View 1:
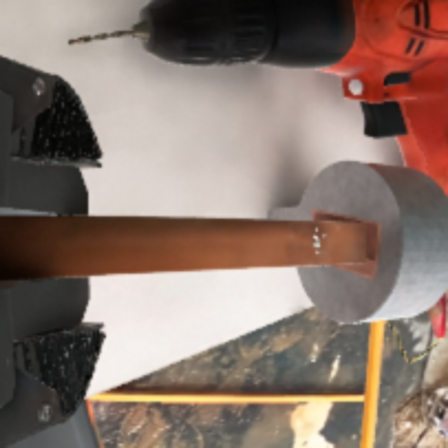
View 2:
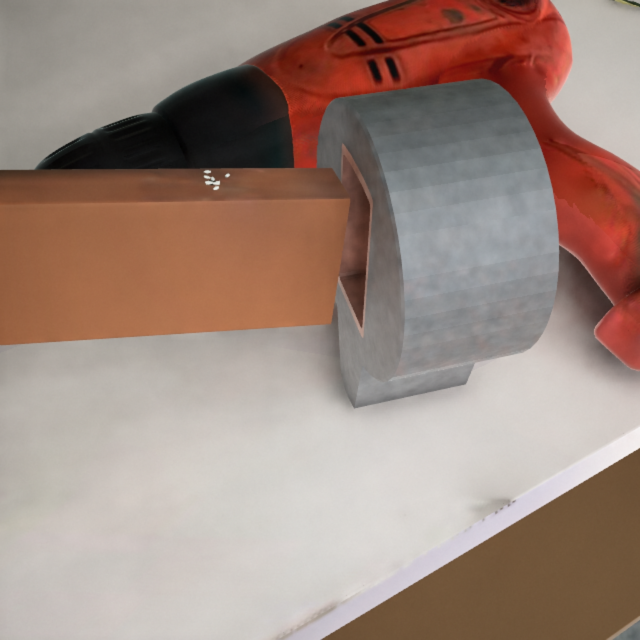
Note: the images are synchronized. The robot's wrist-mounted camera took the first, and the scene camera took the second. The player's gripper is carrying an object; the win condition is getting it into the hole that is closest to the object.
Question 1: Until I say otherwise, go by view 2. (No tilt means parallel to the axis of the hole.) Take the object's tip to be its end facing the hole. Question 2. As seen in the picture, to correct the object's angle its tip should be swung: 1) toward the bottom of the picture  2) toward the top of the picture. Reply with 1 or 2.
2
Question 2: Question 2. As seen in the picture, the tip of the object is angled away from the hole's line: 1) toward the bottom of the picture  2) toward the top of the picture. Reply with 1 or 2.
1
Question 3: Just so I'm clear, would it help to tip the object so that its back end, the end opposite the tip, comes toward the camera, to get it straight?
No
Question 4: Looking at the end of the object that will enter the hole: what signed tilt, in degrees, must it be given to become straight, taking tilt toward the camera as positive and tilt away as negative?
4.6°
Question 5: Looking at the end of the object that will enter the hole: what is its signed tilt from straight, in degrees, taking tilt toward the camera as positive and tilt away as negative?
-4.6°
